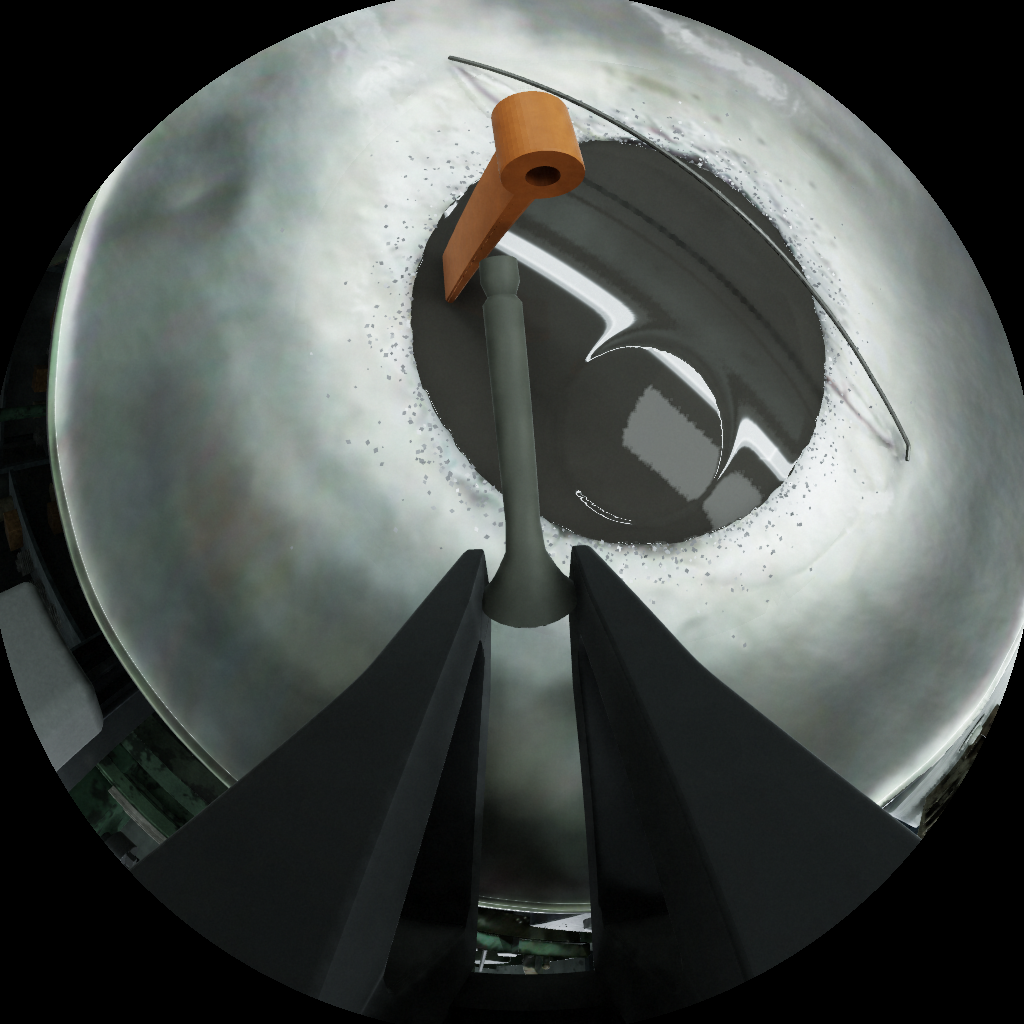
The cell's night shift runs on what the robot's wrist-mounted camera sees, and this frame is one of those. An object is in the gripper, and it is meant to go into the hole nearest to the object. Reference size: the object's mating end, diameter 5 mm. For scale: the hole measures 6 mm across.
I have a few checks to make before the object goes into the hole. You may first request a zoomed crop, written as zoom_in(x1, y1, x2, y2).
zoom_in(210, 0, 810, 600)
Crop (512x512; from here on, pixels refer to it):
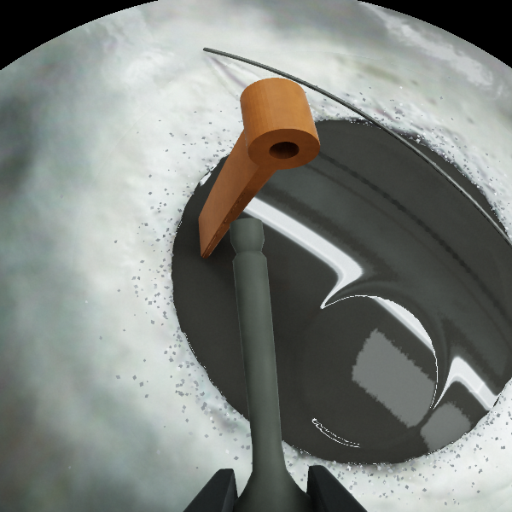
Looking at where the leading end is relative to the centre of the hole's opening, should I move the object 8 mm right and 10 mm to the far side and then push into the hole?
No. Swing the object's tail end 10° to the near side, pivoting on its leading end. Then make that move, and guide it straight in.
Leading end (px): (245, 222)
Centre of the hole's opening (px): (284, 150)
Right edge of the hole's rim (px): (299, 149)
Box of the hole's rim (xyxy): [268, 141, 299, 158]
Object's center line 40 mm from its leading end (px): (268, 466)
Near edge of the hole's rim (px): (283, 141)
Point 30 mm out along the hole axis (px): (305, 281)
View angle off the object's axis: 73°
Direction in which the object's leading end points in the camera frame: [-0.09, -0.92, -0.38]
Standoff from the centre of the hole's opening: 22 mm
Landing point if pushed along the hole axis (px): (234, 125)
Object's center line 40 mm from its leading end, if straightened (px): (272, 484)
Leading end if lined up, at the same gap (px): (299, 241)
